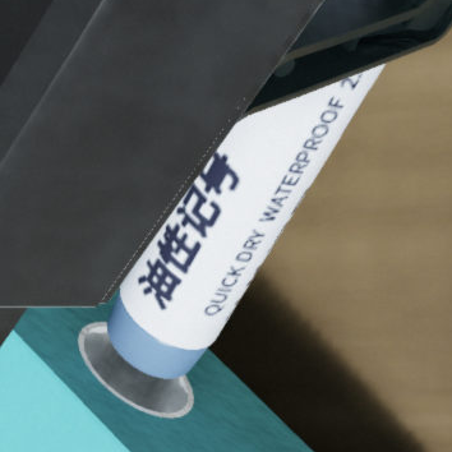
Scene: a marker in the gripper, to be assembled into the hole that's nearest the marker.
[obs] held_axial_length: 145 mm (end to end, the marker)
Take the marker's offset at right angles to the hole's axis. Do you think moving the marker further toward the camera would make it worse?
No
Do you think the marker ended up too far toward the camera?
No
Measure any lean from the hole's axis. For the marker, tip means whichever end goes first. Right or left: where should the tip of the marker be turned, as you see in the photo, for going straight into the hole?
left
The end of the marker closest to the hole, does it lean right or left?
It leans right.
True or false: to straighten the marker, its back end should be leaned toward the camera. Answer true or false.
false
